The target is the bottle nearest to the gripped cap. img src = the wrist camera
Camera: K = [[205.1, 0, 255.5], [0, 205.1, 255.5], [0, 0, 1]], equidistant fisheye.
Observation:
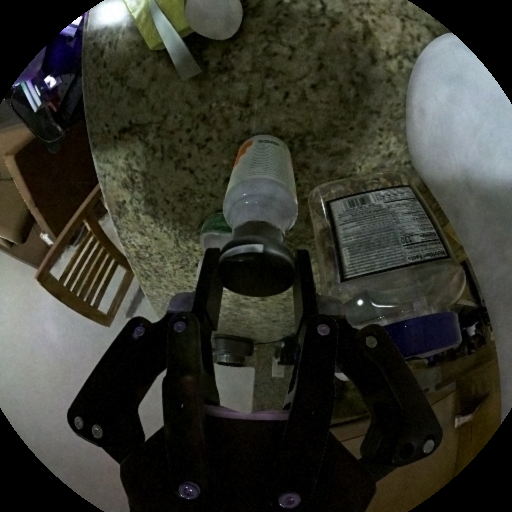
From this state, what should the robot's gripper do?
It's lined up and straight, so guide it straight on.
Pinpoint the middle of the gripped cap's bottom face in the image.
(256, 258)
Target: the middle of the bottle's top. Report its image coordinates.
(257, 239)
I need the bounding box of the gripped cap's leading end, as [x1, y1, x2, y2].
[220, 234, 293, 277]
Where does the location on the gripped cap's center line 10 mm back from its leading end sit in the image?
(256, 274)
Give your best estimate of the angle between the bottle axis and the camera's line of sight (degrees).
50 degrees
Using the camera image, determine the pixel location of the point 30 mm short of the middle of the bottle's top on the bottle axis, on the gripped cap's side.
(254, 285)
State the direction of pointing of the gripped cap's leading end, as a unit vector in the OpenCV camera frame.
[0.05, -0.81, 0.58]
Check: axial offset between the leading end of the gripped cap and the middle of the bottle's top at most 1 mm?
No
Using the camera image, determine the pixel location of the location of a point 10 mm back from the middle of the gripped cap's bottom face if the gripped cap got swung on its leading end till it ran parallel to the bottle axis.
(255, 274)
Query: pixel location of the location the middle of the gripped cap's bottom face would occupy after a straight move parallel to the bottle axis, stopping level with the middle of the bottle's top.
(258, 239)
